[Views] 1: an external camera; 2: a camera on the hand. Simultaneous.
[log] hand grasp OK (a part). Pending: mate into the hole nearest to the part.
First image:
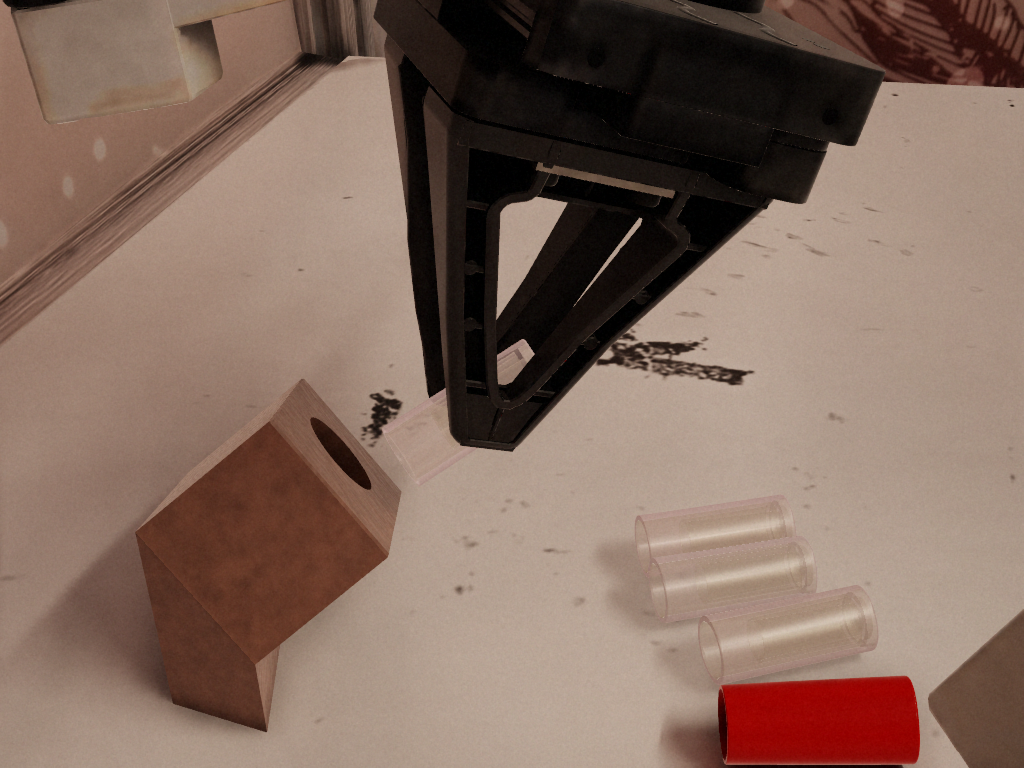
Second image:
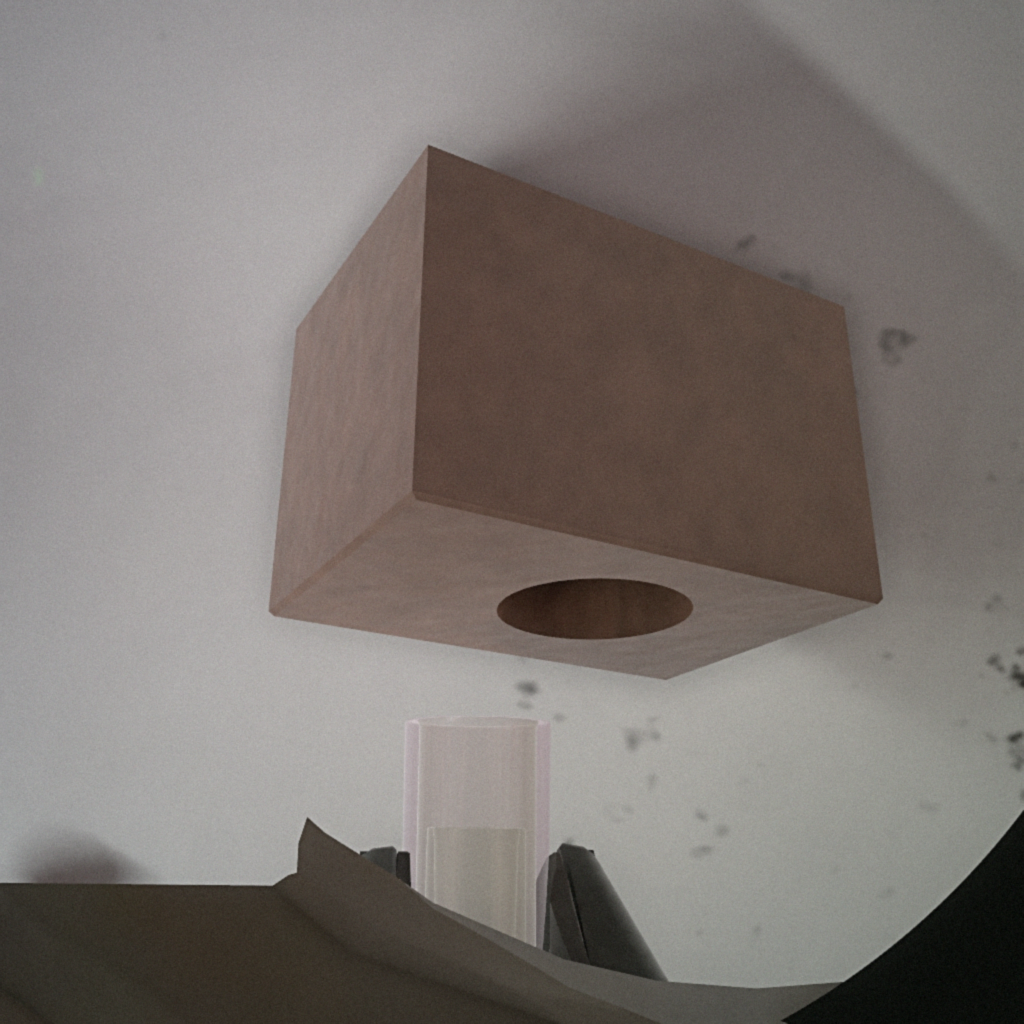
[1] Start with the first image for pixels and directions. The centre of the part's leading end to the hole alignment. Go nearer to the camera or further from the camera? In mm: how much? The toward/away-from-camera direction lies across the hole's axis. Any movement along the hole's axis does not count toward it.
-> further, 8.5 mm
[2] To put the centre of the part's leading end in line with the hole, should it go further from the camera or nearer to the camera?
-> further
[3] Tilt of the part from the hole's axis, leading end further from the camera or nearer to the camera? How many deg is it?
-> nearer, 5°
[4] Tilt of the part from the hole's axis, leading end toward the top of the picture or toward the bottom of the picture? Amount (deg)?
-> up, 6°
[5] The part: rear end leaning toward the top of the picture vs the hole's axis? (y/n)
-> no
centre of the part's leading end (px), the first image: (400, 457)
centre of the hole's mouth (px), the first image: (341, 453)
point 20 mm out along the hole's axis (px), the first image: (409, 397)
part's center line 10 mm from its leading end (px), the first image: (439, 432)
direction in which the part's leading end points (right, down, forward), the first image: [-0.84, 0.54, -0.01]
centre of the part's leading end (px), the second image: (478, 721)
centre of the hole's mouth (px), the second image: (594, 611)
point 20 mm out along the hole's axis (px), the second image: (599, 804)
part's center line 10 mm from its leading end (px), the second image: (476, 821)
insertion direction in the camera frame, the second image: [0.01, -0.92, 0.39]
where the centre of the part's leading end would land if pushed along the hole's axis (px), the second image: (480, 616)
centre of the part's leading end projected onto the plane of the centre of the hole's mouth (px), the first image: (360, 489)
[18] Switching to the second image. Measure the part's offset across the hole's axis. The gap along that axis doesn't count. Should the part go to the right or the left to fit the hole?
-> It should go to the right.
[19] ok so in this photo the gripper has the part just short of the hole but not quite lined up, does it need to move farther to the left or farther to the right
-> farther to the right
